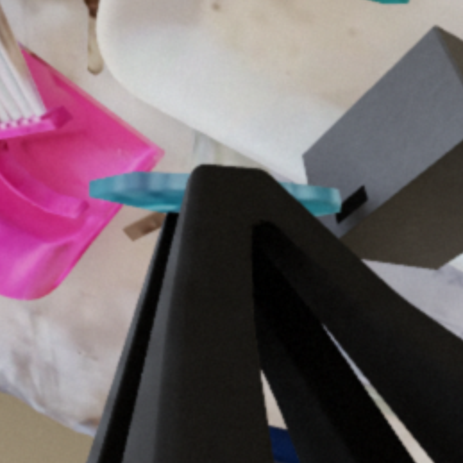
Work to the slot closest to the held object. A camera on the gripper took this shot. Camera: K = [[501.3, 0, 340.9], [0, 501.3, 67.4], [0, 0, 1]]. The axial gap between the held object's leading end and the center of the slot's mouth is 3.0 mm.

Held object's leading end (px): x=340, y=204
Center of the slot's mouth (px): x=350, y=204
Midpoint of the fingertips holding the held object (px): x=215, y=190
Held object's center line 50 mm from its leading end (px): x=97, y=187
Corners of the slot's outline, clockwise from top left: x=333, y=209, x=363, y=184, x=368, y=199, x=337, y=225
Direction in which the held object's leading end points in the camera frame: [0.77, 0.22, 0.60]
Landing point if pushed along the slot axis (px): x=350, y=206
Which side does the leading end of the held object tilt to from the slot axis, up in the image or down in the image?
Up
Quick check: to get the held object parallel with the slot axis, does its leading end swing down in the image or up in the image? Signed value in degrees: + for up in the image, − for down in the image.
-6
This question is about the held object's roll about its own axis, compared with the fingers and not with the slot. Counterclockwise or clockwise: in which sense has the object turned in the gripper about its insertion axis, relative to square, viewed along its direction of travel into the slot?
Clockwise
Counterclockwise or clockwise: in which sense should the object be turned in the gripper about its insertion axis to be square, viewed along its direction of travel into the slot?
Counterclockwise
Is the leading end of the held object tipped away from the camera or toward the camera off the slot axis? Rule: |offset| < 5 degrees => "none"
none
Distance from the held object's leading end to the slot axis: 0.0004 m
